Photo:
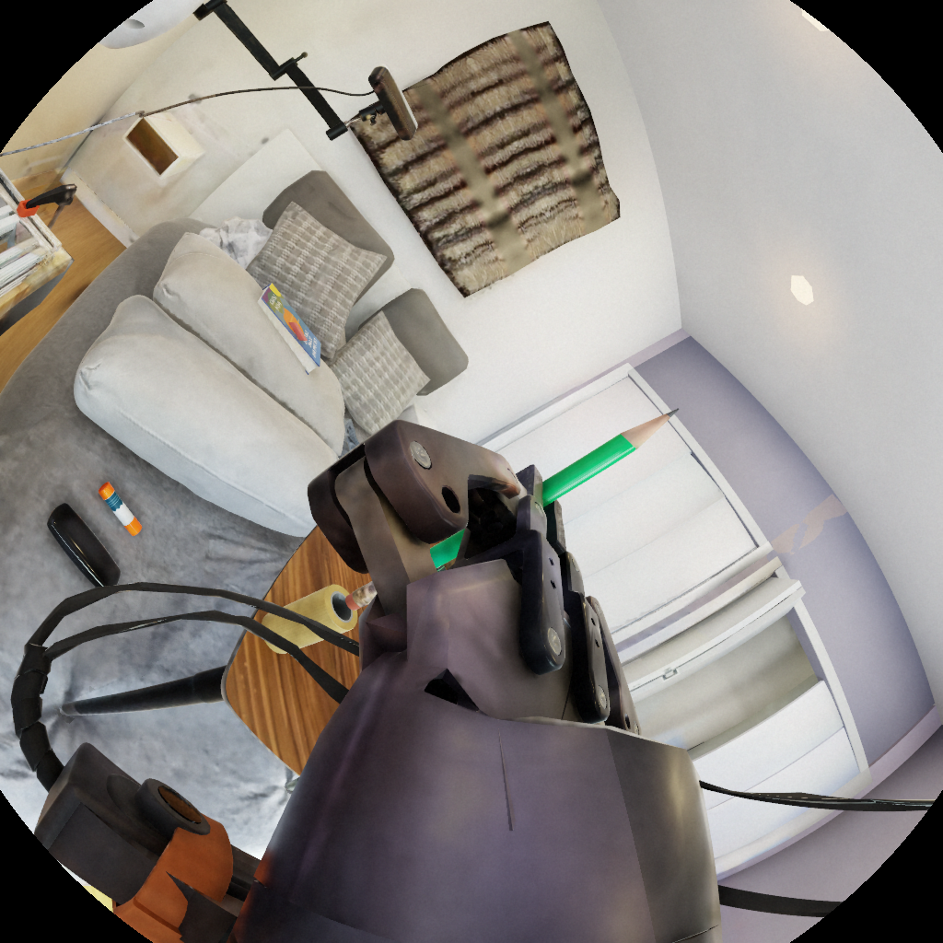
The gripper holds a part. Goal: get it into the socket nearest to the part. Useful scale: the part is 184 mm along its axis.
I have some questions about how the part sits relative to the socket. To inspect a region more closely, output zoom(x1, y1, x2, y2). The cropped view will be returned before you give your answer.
zoom(300, 560, 400, 660)
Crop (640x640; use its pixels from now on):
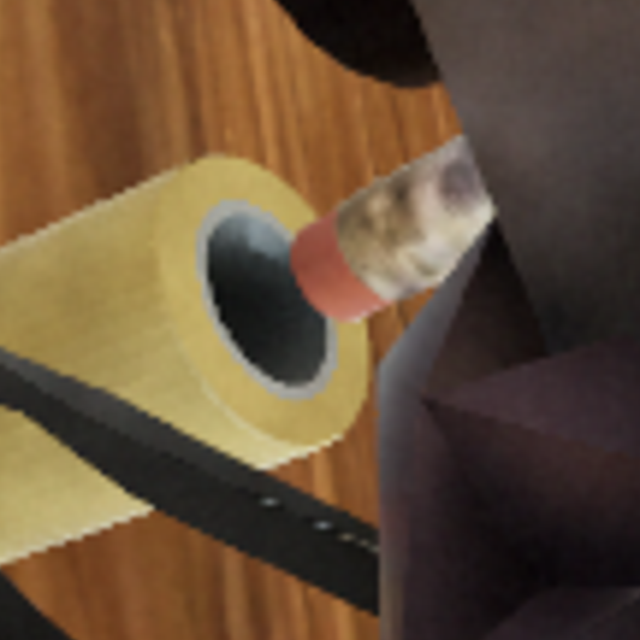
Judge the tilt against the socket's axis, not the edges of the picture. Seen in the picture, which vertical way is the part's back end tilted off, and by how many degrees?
Up, 4°
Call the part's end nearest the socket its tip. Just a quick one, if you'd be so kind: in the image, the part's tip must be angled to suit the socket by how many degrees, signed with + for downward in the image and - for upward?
-4°
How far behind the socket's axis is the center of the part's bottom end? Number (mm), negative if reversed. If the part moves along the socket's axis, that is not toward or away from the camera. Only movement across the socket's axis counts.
0
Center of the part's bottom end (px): (322, 277)
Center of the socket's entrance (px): (267, 299)
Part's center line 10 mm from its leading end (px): (407, 231)
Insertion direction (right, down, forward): [-0.87, 0.46, 0.19]
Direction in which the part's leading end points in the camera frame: [-0.82, 0.53, 0.23]
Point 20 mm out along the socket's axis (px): (450, 221)
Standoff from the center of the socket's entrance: 6 mm
